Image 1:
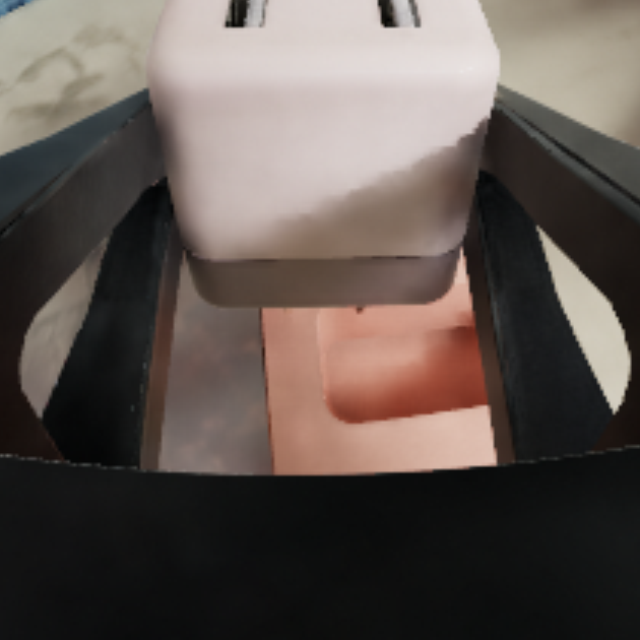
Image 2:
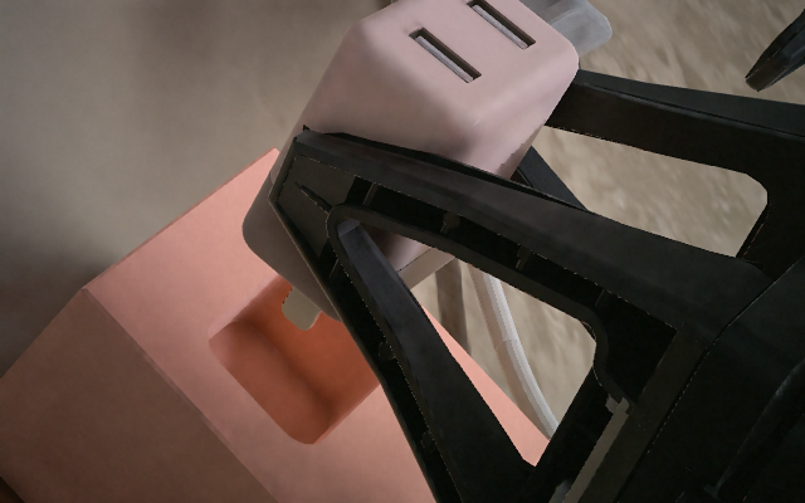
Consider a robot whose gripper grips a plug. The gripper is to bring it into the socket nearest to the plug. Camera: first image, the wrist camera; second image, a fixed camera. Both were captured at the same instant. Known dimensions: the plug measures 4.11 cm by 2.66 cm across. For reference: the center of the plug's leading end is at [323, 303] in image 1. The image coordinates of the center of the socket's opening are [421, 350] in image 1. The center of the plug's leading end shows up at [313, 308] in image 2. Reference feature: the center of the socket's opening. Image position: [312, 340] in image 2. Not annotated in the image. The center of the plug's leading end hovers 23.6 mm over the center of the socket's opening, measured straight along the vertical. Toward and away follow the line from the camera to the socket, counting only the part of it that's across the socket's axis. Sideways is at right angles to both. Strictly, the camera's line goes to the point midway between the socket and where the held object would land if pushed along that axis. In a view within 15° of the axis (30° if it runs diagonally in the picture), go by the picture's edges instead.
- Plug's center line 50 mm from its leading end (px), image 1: [321, 79]
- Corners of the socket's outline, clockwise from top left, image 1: [313, 300], [503, 278], [531, 397], [327, 426]
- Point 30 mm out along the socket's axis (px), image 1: [438, 294]
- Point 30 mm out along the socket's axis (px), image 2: [403, 253]
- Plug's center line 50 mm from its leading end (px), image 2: [440, 93]
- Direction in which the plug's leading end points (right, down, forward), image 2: [-0.42, 0.69, 0.58]
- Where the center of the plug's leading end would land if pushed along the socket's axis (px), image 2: [243, 377]
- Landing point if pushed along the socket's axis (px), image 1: [327, 345]
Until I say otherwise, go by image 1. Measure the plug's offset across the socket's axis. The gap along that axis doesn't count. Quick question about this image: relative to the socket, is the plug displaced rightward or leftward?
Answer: It's displaced leftward.
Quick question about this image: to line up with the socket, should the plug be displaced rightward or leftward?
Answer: It should be displaced rightward.
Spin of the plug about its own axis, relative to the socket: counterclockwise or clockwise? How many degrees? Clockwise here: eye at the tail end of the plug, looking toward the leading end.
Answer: Clockwise, 4°
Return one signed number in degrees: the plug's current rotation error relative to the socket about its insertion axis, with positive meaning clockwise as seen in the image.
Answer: 4
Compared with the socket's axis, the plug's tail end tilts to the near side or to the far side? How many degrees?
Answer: Far side, 12°
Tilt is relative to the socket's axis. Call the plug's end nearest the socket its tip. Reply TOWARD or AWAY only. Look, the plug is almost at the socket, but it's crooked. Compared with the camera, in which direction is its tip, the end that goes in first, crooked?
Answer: TOWARD
